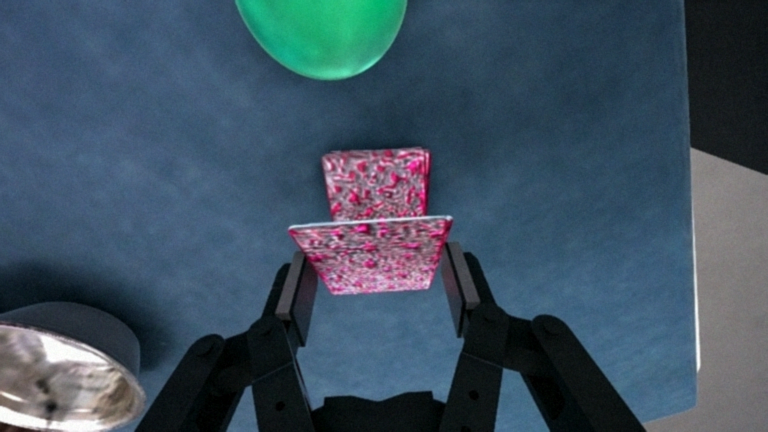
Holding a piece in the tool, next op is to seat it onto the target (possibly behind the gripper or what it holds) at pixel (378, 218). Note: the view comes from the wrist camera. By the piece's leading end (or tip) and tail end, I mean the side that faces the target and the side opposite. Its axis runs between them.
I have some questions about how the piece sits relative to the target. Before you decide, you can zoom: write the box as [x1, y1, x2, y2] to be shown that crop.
[220, 40, 580, 400]
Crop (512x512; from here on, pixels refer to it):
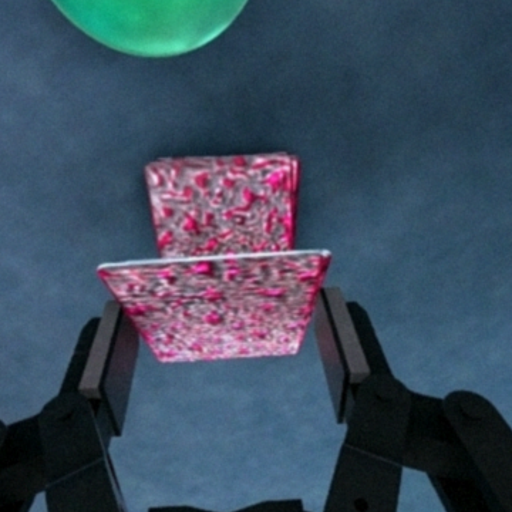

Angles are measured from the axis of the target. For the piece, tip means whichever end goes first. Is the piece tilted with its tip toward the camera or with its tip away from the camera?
It's tilted 28° with its tip toward the camera.

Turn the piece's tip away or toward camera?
away

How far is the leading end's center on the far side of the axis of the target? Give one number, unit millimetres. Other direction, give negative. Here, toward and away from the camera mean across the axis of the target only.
-1

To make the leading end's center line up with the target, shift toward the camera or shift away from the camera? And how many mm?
1 mm away

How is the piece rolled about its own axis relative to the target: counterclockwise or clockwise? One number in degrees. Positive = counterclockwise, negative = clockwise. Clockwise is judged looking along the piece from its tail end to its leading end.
-1

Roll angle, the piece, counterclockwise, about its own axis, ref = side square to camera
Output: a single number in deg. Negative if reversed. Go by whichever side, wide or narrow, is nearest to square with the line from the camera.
1
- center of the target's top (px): (225, 254)
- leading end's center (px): (229, 314)
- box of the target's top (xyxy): [141, 151, 293, 334]
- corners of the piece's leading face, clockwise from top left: (112, 260), (333, 247), (299, 347), (165, 355)
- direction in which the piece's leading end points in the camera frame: [-0.05, -0.86, 0.50]
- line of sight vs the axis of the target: 32°
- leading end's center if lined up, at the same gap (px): (229, 316)
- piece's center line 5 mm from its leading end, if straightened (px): (229, 323)
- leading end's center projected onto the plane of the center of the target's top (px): (225, 252)
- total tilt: 28°
